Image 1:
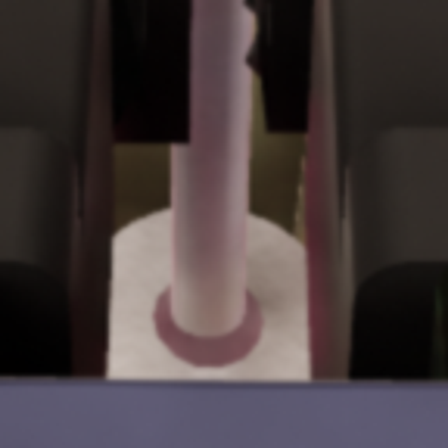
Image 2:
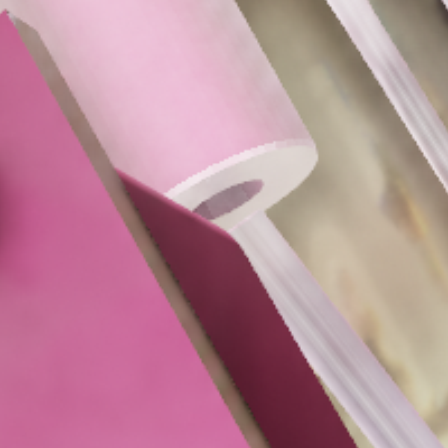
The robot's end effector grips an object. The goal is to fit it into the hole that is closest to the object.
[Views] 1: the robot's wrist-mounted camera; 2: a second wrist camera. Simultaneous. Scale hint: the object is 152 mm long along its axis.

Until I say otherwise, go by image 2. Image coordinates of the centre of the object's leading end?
[238, 225]
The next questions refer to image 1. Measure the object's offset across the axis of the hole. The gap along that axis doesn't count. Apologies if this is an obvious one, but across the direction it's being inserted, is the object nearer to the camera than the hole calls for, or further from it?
nearer
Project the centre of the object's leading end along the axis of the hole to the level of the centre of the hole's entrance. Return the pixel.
[204, 331]
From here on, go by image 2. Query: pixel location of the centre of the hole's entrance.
[225, 202]
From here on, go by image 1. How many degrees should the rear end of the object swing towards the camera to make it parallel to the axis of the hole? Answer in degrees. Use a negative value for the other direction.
18
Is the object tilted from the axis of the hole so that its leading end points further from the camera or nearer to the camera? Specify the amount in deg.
18 degrees nearer
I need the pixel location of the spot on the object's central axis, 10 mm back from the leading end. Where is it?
[208, 192]
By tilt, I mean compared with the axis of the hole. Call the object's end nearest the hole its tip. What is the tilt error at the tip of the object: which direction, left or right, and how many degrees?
Right, 7°
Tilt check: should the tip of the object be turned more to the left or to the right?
left
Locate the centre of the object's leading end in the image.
[207, 312]
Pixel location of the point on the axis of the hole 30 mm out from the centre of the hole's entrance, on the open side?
[253, 59]
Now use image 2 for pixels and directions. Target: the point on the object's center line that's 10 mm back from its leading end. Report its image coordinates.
[311, 318]
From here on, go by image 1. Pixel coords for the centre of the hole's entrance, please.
[208, 319]
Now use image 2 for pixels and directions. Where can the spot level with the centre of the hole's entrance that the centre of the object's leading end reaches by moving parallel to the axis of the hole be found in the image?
[223, 199]
